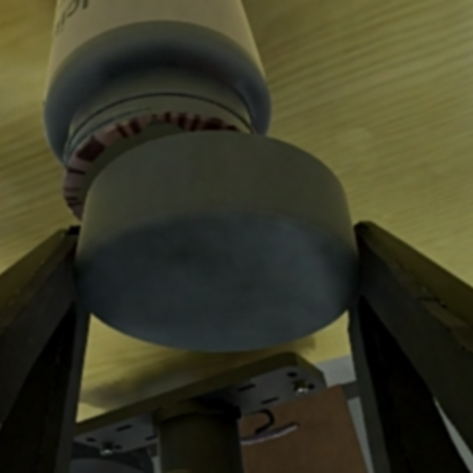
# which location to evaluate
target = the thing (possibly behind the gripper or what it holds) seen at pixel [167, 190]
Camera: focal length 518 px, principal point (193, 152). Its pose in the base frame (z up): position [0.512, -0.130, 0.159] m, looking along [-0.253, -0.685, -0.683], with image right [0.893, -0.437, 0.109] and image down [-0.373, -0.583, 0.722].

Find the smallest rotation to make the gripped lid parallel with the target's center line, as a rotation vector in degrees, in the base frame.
[3, 7, 0]

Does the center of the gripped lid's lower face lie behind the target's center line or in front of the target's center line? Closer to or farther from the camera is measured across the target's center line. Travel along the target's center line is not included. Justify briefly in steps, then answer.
Leading end at (215, 221), target at (167, 190)
Gap along the axis ≈ 6.0 mm
Pushed straight on, it lands at (211, 197)
Its miss has a component of 12.3 px away from the viewer
Scale that way ≈ 3.11 px/mm
Offset = 12.3 / 3.11 = 4.0 mm
Final answer: behind

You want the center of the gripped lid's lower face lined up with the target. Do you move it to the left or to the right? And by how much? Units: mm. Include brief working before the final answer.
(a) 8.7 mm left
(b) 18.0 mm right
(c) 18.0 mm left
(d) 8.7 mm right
Leading end at (215, 221), target at (167, 190)
Gap along the axis ≈ 6.0 mm
Pushed straight on, it lands at (211, 197)
Its miss has a component of 43.1 px to the right
Scale that way ≈ 4.97 px/mm
Offset = 43.1 / 4.97 = 8.7 mm
Final answer: a

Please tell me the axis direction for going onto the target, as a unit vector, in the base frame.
[0.00, 0.00, -1.00]

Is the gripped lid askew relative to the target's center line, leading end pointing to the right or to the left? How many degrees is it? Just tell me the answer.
7 degrees right

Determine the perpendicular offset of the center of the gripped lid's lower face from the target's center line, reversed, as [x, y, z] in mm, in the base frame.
[-6.6, 6.9, 0.0]

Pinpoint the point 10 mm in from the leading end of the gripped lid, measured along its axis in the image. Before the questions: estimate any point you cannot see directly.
(215, 266)

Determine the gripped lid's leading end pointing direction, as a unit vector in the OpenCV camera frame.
[0.02, -0.73, 0.68]

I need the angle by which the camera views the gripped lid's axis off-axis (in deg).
54

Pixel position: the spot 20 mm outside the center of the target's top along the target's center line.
(175, 280)

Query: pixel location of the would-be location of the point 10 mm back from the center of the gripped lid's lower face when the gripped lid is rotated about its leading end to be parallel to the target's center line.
(222, 265)
